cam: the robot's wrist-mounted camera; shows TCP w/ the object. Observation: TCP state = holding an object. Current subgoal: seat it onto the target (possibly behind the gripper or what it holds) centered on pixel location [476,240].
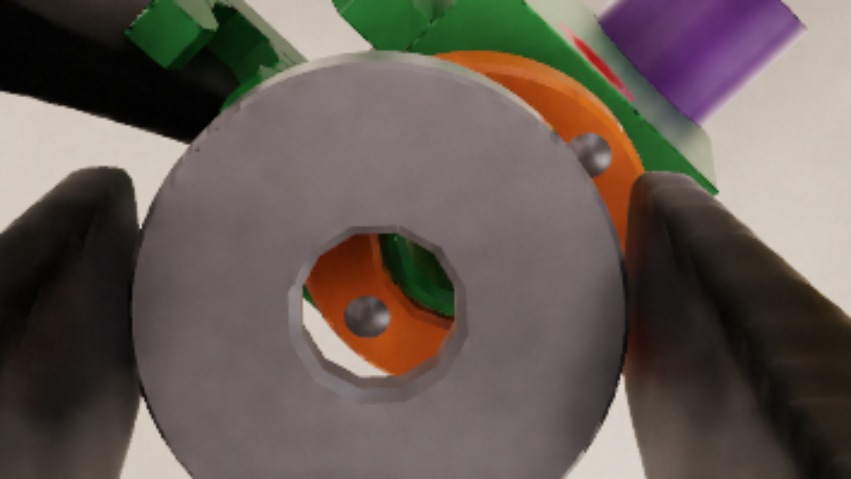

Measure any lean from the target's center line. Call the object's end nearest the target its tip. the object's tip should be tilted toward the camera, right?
yes

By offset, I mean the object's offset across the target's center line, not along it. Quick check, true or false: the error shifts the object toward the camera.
True

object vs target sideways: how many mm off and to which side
10 mm, left

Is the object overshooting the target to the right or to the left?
left

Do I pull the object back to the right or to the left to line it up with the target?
right
